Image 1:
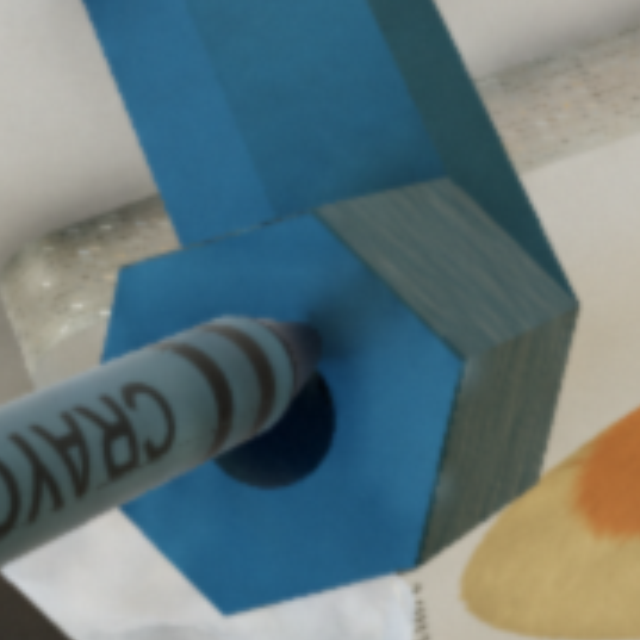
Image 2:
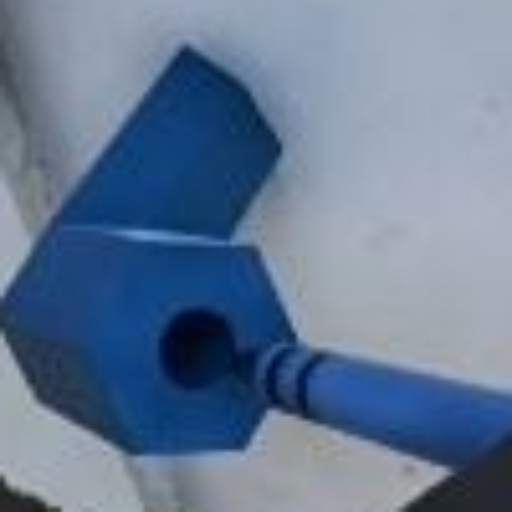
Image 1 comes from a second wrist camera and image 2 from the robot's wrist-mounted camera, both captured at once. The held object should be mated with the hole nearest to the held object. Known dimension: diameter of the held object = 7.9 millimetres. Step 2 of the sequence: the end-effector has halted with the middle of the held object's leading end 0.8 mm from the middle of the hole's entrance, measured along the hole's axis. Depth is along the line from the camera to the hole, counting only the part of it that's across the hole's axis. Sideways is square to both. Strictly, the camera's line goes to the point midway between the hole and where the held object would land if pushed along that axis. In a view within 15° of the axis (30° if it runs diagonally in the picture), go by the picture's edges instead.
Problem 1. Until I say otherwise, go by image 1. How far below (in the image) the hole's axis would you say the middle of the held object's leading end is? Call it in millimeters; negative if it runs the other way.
-3.5
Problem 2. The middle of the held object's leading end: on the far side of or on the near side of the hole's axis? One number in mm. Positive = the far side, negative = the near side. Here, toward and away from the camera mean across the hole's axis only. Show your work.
Image 1: leading end at (301, 346), hole at (265, 416)
Image 2: leading end at (240, 363), hole at (197, 349)
Let g be the gap along the axis, d the offset away from image 1's camera, and s the offset downward in image 1
s ≈ -3.5 mm
In image 1 it looks -4.2 mm out along the axis: 0.34 g + 0.94 d + 0.02 s = -4.2
In image 2 it looks 5.6 mm out along the axis: 0.44 g - 0.71 d - 0.55 s = 5.6
Solving: g = 0.8 mm, d = -4.7 mm
=> -4.7
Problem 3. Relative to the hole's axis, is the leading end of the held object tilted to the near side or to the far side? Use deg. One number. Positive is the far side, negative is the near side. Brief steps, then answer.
Leading end at (301, 346)
30 mm back along its center line: (127, 426)
If it were straight, that would be at (147, 404)
The difference has a component of 27.3 px to the far side
At about 15.81 px/mm, that's 27.3 / 15.81 = 1.7 mm
Its tail end leans asin(1.7 / 30) = 3° that way, so its leading end points to the near side
=> -3
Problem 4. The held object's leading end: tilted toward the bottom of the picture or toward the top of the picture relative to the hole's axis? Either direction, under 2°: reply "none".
none
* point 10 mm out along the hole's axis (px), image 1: (218, 437)
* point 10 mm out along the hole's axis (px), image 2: (234, 361)
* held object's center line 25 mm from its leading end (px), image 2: (337, 391)
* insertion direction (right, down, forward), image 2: [-0.44, -0.07, 0.89]
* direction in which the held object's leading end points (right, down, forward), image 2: [-0.39, -0.04, 0.92]
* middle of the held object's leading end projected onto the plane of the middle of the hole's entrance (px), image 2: (238, 362)
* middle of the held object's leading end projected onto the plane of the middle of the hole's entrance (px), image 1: (304, 345)
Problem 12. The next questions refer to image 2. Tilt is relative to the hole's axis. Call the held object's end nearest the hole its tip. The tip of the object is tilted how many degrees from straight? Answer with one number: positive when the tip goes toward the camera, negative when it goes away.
-3°
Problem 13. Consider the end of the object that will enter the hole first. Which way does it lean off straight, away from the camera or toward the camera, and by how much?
Away from the camera, 3°
